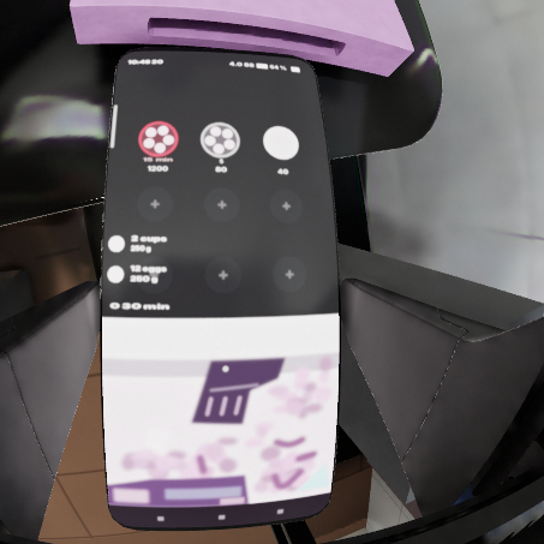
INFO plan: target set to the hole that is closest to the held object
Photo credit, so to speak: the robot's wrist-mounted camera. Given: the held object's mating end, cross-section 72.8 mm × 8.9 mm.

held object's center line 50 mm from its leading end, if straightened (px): [224, 178]
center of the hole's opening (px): [251, 35]
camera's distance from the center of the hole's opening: 14.0 cm
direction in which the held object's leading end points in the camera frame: [0.00, -0.98, 0.18]

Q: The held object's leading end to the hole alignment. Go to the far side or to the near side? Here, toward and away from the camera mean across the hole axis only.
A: near side

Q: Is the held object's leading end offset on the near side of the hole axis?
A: no
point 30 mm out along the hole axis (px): [259, 103]

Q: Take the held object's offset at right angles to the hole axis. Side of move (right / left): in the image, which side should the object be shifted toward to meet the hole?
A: Right

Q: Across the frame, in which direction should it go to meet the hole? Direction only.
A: right

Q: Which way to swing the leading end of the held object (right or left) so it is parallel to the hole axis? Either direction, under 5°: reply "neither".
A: neither

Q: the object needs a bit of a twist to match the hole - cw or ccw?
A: cw

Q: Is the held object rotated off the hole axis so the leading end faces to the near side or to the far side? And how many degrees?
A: 0°
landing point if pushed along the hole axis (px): [217, 46]
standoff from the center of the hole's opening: 3.6 mm
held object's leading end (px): [217, 53]
